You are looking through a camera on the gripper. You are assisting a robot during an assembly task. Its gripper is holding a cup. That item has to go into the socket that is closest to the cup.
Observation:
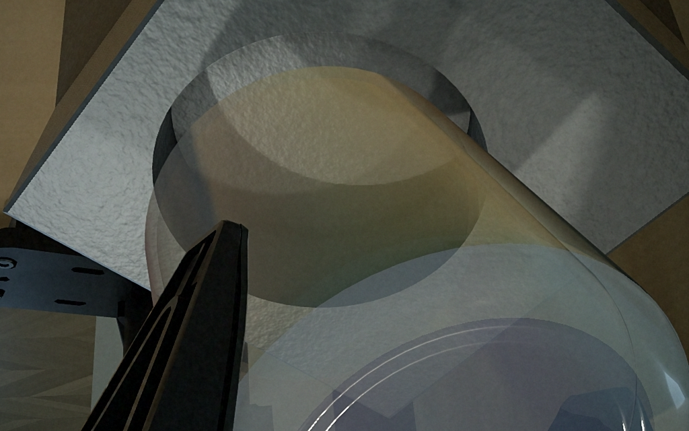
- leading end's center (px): (319, 235)
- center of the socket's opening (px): (321, 186)
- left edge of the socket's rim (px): (153, 186)
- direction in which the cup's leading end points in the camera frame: [-0.25, -0.38, 0.89]
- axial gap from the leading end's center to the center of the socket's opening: 1.84 cm
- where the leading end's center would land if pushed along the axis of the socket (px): (319, 183)
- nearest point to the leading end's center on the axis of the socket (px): (321, 238)
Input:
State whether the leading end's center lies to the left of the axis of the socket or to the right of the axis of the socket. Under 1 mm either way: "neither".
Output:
neither
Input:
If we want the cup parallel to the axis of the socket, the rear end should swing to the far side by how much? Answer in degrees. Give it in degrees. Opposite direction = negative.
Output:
15
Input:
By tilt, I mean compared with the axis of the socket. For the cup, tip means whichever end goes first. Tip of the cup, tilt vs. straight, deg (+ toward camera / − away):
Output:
-15°
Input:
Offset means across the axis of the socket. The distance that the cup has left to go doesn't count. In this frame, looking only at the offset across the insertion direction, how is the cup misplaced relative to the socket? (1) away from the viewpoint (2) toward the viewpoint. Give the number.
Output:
2
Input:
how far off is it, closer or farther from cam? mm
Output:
closer, 0.8 mm
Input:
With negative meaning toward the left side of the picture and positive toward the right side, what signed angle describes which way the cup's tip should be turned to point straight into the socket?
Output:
+13°
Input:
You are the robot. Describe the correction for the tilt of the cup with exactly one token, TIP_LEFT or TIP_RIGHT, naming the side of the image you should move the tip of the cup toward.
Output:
TIP_RIGHT
